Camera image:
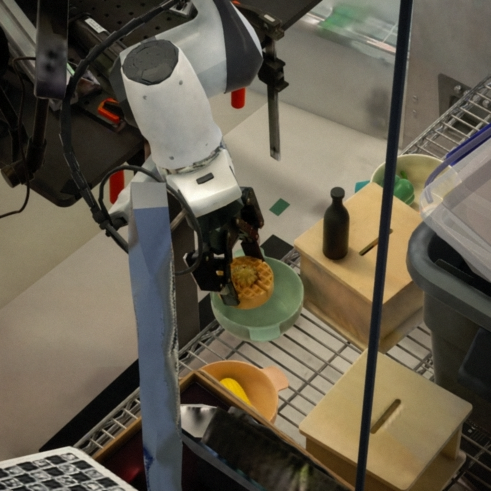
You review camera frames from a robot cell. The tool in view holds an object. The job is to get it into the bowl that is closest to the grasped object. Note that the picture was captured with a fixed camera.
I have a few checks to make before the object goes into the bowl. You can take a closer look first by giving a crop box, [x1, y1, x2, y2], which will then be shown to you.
[150, 170, 330, 350]
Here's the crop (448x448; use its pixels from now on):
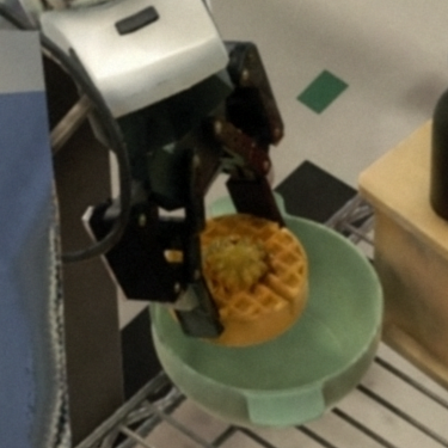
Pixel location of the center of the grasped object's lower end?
[236, 293]
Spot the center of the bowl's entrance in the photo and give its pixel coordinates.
[266, 302]
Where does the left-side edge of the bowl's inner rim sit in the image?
[153, 303]
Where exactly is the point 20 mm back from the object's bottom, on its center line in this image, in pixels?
[237, 267]
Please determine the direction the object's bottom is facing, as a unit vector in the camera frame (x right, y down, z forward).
[-0.01, 0.66, 0.75]
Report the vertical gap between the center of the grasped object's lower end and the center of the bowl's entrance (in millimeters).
1.9
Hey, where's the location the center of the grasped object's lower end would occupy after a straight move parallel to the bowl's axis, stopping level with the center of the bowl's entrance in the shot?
[236, 295]
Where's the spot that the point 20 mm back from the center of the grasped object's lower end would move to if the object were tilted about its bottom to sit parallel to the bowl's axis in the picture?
[236, 267]
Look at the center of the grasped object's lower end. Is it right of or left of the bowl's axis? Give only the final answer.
Left
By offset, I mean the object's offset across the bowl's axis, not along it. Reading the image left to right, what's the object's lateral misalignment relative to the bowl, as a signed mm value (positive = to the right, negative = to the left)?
-15.0 mm
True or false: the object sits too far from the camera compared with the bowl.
True
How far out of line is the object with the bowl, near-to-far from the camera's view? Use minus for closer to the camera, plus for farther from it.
+4.8 mm
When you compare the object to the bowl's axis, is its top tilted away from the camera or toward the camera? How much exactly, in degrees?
0.2° toward
